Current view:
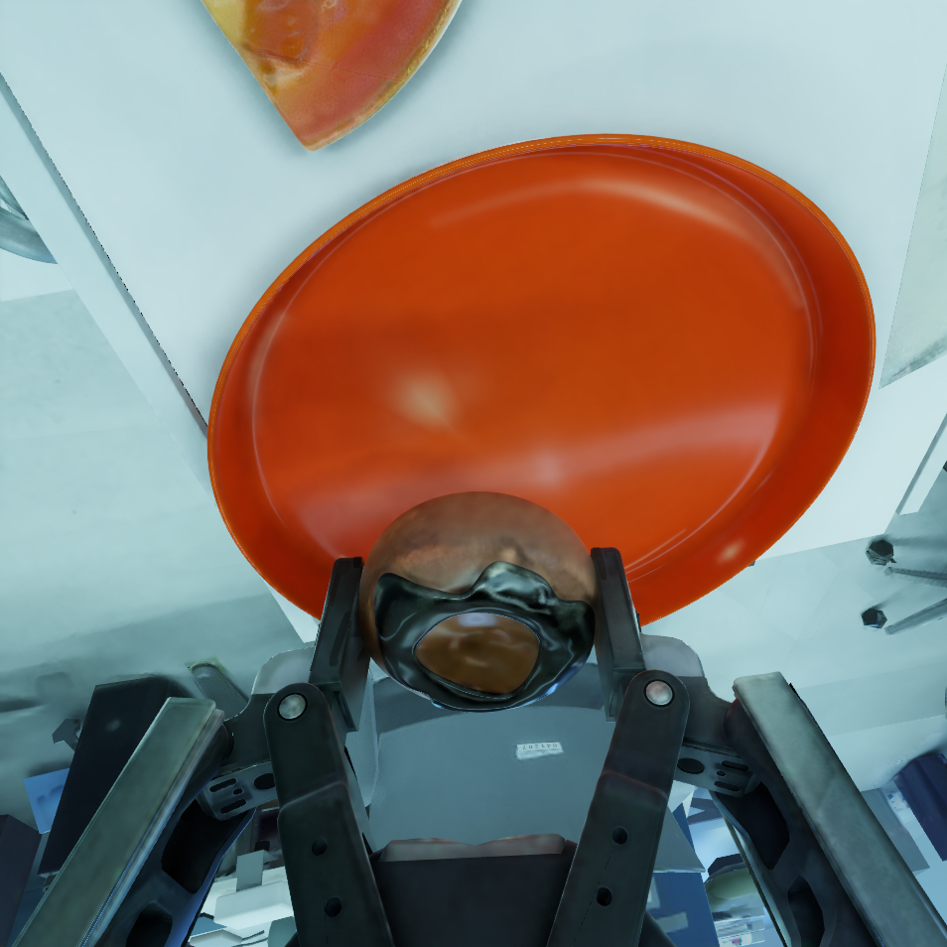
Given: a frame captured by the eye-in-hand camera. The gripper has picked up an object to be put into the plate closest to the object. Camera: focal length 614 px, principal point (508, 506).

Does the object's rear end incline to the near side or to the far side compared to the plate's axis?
Near side
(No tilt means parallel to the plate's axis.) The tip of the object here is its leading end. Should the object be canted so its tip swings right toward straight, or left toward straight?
Left
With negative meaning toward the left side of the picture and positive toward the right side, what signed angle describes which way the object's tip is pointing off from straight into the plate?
+7°
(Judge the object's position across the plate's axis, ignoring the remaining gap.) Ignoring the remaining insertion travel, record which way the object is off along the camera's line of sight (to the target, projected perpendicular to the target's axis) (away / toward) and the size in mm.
Away, 2.0 mm
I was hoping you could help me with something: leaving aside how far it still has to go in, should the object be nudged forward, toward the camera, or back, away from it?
forward
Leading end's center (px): (480, 575)
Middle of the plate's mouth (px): (555, 487)
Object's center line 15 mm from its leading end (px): (479, 617)
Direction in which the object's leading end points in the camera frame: [-0.03, -0.60, 0.80]
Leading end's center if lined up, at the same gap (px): (575, 545)
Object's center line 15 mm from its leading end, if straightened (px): (489, 622)
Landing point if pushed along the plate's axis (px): (468, 515)
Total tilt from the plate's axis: 12°
